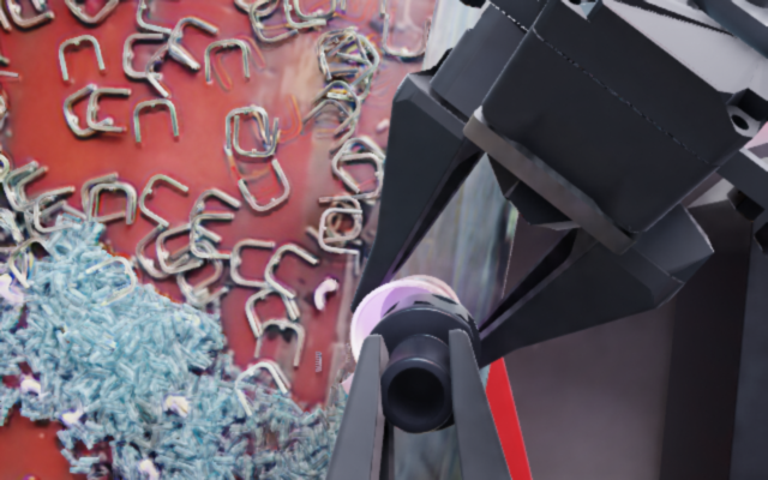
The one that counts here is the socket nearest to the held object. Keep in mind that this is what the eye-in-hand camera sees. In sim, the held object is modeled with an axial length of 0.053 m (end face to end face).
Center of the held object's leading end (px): [427, 344]
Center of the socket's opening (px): [406, 337]
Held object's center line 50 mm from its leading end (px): [416, 392]
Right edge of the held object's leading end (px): [480, 344]
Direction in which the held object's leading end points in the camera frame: [0.11, -0.02, 0.99]
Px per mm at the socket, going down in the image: 3.7
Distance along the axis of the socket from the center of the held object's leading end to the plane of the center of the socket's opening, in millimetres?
Can't tell exactly when looking along the axis: probably 1 to 20 mm. A look from the side would settle it.
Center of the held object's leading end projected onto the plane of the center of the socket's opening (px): [428, 342]
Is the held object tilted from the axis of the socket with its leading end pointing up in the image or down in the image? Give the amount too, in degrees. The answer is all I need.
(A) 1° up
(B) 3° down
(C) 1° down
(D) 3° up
D
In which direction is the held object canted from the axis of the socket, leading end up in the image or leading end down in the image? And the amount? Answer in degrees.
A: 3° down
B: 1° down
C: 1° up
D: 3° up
D
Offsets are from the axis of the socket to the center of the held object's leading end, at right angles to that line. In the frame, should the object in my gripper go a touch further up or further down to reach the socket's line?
up
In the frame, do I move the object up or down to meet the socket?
up
